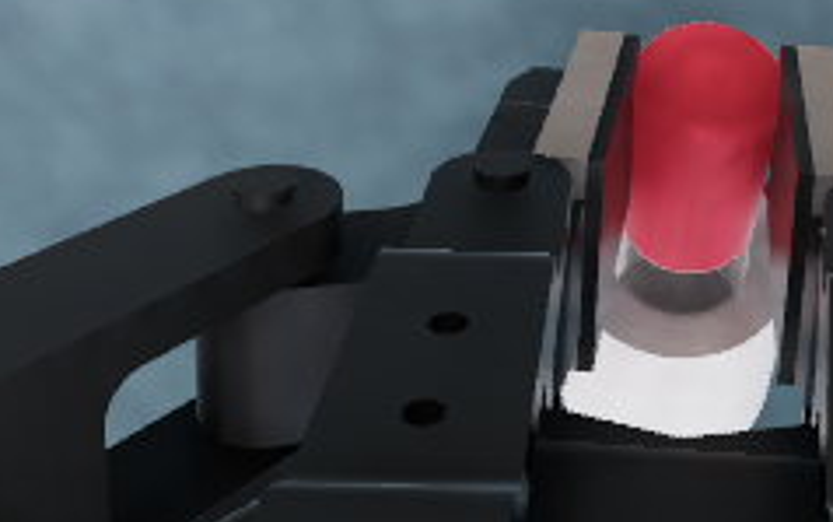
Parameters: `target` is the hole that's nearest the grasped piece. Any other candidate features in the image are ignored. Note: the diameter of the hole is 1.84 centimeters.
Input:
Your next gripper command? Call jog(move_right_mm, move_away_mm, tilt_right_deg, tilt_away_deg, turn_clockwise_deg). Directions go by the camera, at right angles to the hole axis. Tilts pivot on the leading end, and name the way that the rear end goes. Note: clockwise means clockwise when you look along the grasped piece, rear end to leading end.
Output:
jog(-0.3, 0.1, 0, 0, 0)
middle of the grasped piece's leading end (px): [687, 218]
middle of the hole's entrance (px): [680, 253]
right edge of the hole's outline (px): [748, 262]
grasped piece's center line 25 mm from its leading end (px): [706, 96]
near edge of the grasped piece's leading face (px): [679, 277]
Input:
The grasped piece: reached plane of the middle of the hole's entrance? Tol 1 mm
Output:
no
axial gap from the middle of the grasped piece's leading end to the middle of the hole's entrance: 8.3 mm
